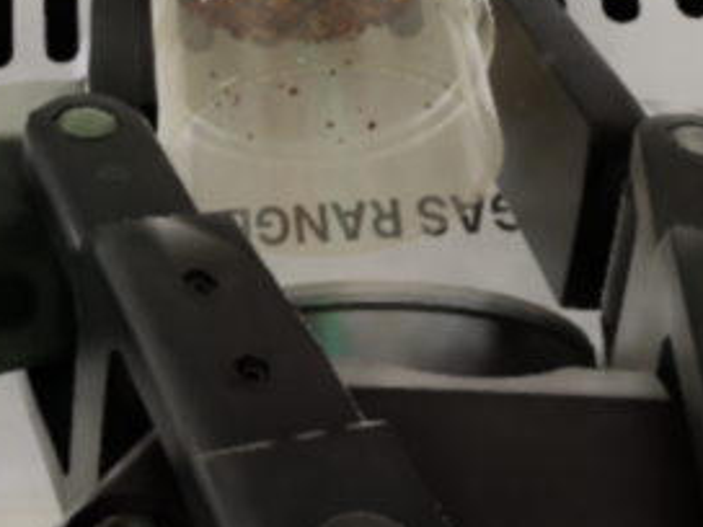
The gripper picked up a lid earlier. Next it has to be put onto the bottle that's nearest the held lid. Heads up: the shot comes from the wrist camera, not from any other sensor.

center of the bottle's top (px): [327, 167]
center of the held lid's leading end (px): [354, 363]
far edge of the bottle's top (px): [339, 259]
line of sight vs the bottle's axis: 56°
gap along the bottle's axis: 23 mm
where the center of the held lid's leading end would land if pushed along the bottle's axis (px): [329, 166]
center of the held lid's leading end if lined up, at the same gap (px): [352, 363]

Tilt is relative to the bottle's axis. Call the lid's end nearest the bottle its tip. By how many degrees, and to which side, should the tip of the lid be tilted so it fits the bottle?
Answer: 2° to the left

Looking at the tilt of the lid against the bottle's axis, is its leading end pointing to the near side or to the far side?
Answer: near side

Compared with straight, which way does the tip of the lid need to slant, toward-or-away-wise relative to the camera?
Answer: Away from the camera
